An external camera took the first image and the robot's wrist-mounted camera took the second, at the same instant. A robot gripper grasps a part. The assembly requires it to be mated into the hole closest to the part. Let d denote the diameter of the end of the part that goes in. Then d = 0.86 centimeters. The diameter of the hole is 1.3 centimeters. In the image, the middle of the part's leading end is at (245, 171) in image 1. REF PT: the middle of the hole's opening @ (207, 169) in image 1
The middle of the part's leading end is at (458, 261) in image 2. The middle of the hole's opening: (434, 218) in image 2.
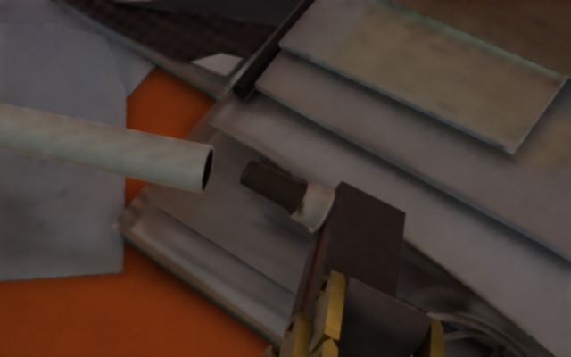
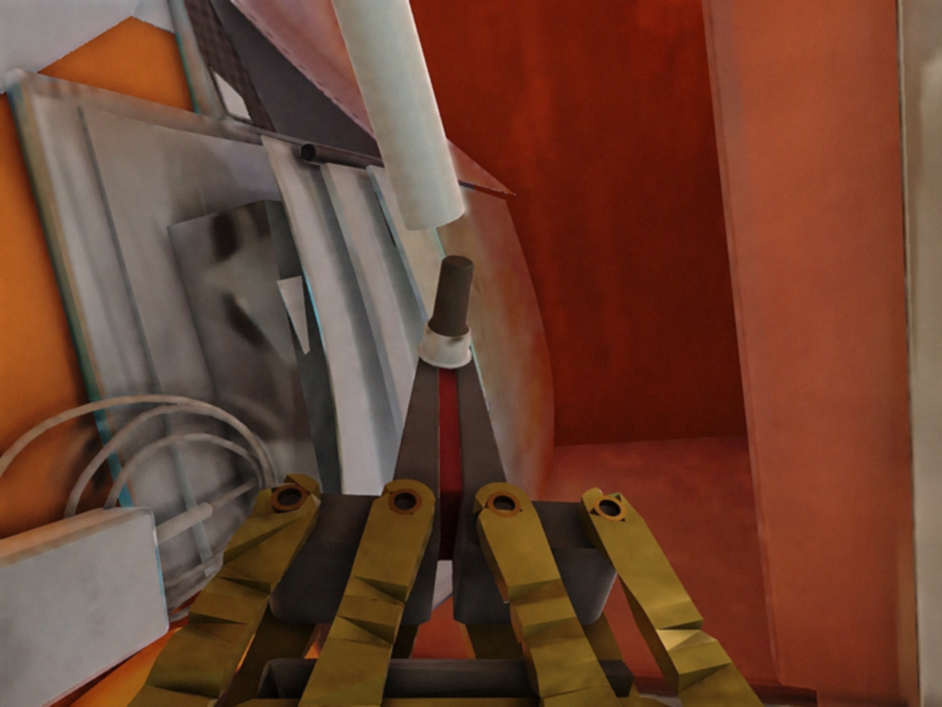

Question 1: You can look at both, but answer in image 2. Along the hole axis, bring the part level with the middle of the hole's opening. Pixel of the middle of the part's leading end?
(445, 215)
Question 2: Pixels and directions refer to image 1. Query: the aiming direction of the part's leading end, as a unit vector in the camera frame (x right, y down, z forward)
[-0.87, -0.45, -0.20]
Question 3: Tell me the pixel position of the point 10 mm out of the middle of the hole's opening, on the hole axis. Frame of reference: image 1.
(239, 176)
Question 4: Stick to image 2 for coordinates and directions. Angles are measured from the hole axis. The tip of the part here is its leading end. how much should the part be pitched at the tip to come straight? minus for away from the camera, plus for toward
-5°
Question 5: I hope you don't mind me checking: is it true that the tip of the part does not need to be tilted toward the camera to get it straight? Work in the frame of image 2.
Yes
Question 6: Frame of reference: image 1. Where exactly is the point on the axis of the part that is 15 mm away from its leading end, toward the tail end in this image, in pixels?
(288, 193)
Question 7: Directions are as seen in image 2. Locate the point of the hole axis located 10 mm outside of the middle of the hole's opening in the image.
(446, 257)
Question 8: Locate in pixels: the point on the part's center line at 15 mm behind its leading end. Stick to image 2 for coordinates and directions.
(450, 314)
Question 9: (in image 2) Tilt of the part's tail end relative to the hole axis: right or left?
Left
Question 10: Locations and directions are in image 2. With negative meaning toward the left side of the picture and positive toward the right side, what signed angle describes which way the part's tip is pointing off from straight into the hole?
+23°
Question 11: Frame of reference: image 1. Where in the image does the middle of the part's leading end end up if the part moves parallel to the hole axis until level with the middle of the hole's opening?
(208, 163)
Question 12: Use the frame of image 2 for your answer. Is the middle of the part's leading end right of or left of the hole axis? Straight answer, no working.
Right
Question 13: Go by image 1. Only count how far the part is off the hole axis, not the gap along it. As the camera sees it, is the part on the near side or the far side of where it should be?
the near side
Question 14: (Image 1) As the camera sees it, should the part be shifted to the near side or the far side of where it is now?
the far side
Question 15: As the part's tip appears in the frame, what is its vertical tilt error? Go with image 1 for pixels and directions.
Tip tilted up
